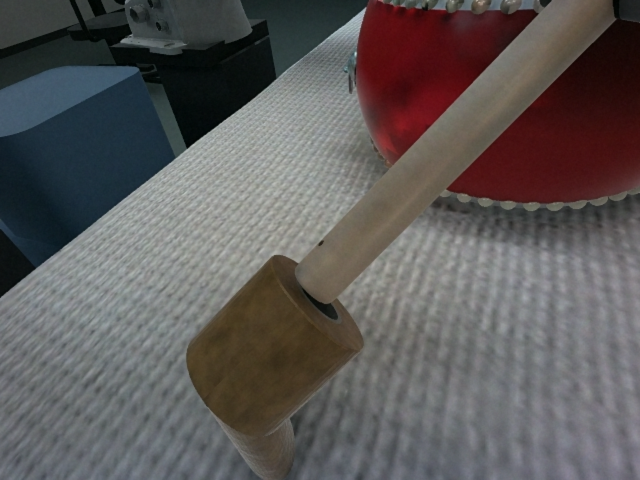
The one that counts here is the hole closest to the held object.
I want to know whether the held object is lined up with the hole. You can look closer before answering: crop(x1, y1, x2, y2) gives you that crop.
crop(210, 120, 460, 370)
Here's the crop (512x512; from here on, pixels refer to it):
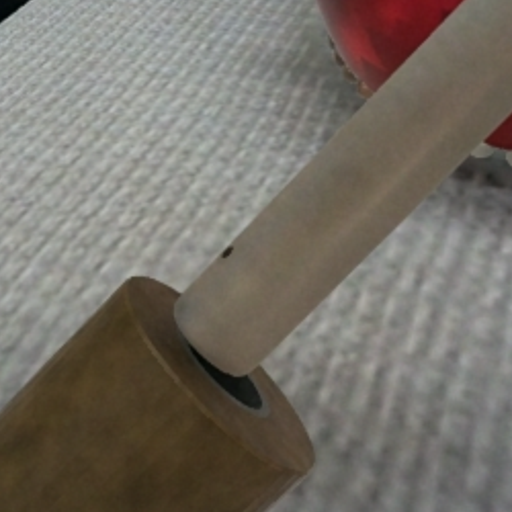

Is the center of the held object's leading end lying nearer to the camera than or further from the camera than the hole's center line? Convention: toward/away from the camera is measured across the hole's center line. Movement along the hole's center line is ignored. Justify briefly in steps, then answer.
Leading end at (204, 345), hole at (223, 367)
Gap along the axis ≈ 2.2 mm
Pushed straight in, it lands at (194, 354)
Its miss has a component of 12.1 px nearer to the camera
Scale that way ≈ 1.75 px/mm
Offset = 12.1 / 1.75 = 6.9 mm
=> Nearer

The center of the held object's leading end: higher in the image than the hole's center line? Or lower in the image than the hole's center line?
Higher
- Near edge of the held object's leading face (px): (193, 353)
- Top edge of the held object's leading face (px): (169, 309)
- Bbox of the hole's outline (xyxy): [184, 328, 262, 409]
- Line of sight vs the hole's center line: 75 degrees
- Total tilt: 1 degree
